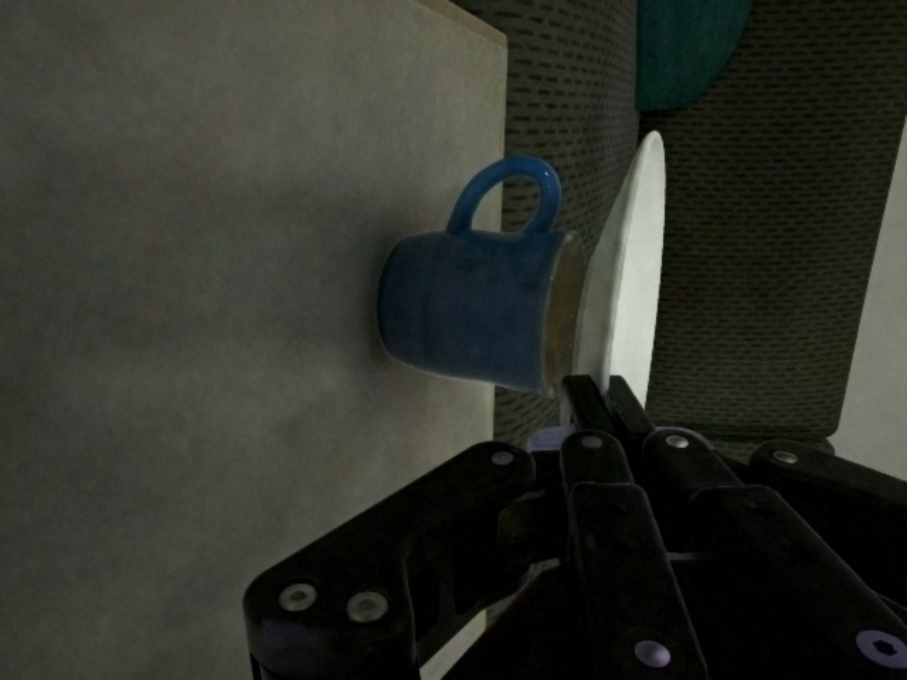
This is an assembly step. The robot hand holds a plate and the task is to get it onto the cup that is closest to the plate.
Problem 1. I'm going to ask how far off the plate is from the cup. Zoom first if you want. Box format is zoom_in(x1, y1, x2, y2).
zoom_in(430, 170, 760, 500)
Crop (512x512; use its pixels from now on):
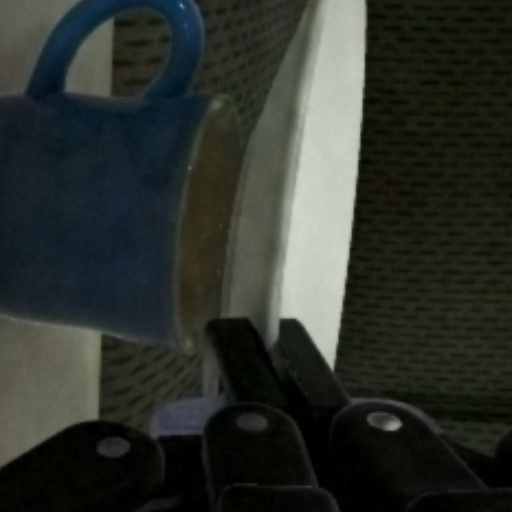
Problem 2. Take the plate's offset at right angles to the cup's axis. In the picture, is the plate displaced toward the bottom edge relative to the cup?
Yes
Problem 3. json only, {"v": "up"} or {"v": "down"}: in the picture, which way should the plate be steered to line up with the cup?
{"v": "up"}
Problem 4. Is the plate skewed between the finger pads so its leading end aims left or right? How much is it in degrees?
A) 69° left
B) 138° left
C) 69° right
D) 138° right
A
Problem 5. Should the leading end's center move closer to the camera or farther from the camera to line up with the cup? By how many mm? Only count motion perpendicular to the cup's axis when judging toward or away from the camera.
Can't tell exactly from this view: probably between 3.0 mm farther and 15.0 mm farther. A closer look or another angle would help.
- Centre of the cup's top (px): [213, 225]
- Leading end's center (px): [253, 260]
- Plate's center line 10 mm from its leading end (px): [297, 265]
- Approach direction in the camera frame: [-0.92, -0.12, 0.37]
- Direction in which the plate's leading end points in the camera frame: [-0.92, -0.11, 0.37]
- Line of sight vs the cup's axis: 78°
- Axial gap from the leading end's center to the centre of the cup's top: 11.3 mm
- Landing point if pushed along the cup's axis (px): [204, 255]
